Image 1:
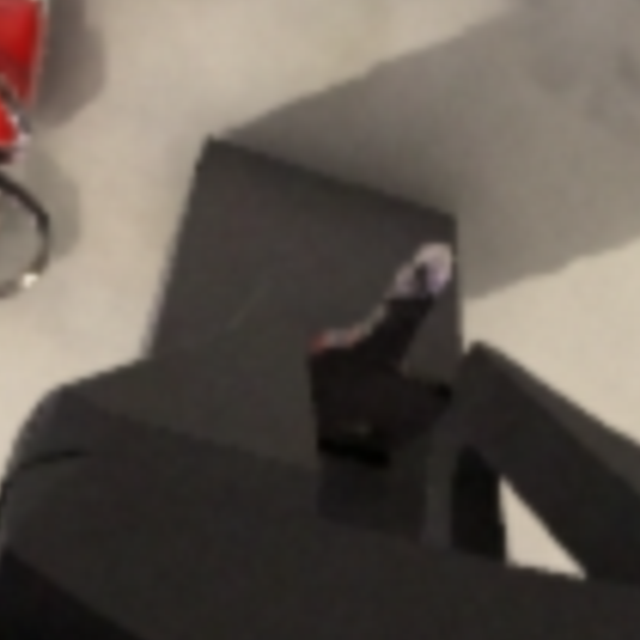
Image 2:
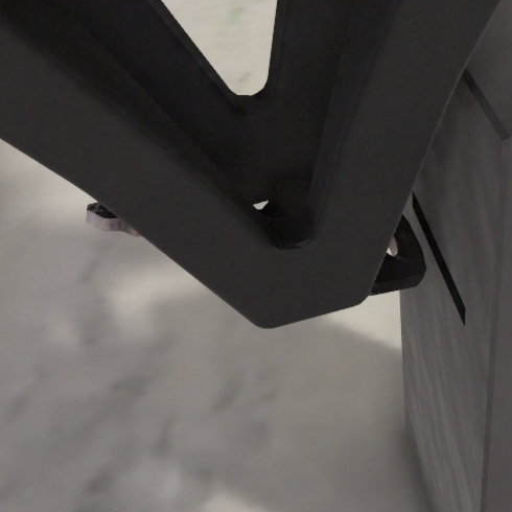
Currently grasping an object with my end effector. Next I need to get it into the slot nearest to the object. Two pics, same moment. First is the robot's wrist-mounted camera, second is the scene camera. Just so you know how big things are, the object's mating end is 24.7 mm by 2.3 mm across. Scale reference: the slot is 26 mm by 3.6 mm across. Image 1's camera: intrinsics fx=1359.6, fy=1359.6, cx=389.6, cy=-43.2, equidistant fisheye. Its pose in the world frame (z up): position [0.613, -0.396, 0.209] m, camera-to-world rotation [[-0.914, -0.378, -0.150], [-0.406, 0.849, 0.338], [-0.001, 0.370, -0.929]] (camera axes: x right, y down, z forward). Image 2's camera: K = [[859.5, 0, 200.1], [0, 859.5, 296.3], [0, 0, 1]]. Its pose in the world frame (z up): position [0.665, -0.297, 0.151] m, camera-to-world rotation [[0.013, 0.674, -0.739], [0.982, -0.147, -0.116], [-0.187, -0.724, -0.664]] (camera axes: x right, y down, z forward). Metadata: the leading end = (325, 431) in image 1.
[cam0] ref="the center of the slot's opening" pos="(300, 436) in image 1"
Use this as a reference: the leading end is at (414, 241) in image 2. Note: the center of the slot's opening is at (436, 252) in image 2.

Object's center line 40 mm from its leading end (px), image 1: (424, 281)
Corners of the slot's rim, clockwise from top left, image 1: (209, 399), (391, 453), (391, 471), (206, 417)
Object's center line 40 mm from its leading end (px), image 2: (130, 216)
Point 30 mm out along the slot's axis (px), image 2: (223, 293)
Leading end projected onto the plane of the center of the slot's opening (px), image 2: (431, 238)
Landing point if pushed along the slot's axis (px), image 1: (319, 443)
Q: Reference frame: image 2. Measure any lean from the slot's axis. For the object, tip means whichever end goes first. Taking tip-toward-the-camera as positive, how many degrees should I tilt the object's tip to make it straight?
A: 15 degrees
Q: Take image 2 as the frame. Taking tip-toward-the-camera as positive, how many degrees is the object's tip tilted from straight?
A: -15 degrees
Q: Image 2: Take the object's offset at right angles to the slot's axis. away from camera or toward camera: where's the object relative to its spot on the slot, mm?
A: away from camera, 2 mm
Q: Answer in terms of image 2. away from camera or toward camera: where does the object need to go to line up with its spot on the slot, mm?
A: toward camera, 2 mm
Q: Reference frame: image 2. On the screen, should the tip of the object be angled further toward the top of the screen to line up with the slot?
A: Yes
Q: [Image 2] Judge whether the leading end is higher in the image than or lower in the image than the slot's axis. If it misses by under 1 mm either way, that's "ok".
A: Higher
